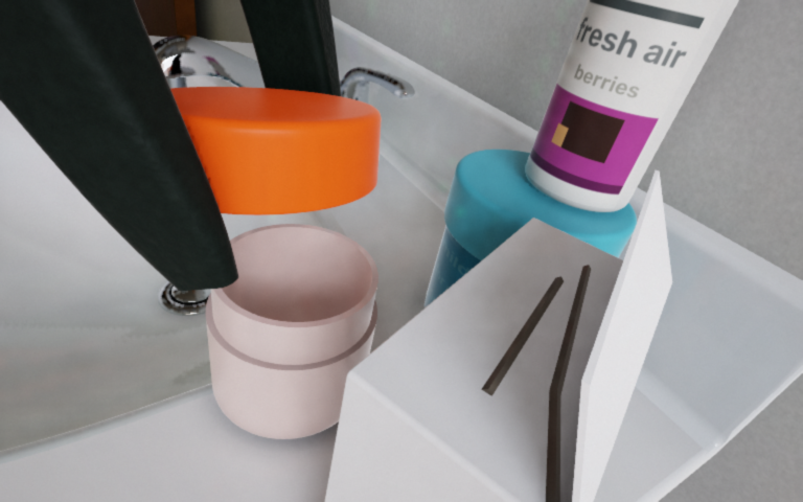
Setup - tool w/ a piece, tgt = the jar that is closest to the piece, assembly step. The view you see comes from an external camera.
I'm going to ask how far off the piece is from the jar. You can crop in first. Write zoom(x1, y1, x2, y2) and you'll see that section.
zoom(0, 0, 500, 500)
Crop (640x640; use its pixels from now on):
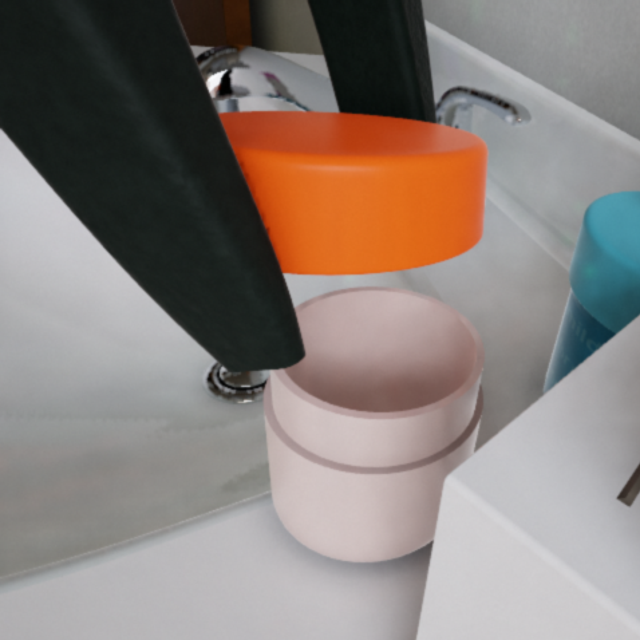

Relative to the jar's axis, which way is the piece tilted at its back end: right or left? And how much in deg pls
Left, 4 degrees

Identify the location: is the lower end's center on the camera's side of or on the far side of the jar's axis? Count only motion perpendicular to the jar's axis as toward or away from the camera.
Camera's side

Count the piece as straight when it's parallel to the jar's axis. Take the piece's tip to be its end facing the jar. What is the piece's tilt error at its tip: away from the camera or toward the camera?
The tip is off by 11° toward the camera.

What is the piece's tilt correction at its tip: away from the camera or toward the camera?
The tip needs 11° away from the camera.

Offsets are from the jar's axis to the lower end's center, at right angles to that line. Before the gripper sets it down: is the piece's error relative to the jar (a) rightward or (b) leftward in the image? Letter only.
b

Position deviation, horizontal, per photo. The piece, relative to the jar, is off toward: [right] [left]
Left

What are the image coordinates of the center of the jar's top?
[381, 343]

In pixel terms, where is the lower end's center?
[340, 224]

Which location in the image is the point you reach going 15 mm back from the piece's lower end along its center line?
[336, 143]

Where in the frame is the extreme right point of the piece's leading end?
[481, 226]

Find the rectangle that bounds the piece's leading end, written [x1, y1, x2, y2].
[176, 191, 482, 276]

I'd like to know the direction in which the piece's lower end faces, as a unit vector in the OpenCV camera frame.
[-0.08, 0.90, 0.43]

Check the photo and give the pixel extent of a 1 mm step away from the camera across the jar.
2.6

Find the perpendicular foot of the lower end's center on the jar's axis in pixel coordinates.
[390, 212]

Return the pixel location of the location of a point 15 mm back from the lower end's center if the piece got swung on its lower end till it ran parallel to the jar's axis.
[341, 148]

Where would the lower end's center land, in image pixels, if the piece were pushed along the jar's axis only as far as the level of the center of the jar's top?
[339, 362]

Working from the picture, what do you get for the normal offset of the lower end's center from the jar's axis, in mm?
11.9 mm
